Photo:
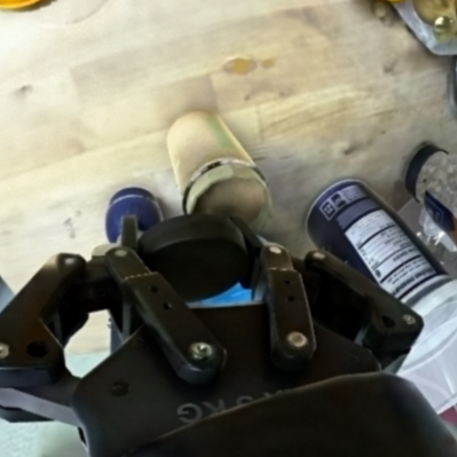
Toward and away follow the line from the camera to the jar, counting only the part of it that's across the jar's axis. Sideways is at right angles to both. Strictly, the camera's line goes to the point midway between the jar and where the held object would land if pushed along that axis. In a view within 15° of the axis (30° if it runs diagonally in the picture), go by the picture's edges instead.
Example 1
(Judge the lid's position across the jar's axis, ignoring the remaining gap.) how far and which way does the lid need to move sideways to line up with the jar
24.9 mm right

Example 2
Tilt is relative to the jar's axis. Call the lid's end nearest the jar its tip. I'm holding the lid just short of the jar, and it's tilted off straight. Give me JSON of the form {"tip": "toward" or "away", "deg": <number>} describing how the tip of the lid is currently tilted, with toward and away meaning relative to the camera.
{"tip": "toward", "deg": 9.3}

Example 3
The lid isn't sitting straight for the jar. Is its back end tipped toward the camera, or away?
Away

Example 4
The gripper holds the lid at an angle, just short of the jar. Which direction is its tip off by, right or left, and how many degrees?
Right, 3.2 degrees
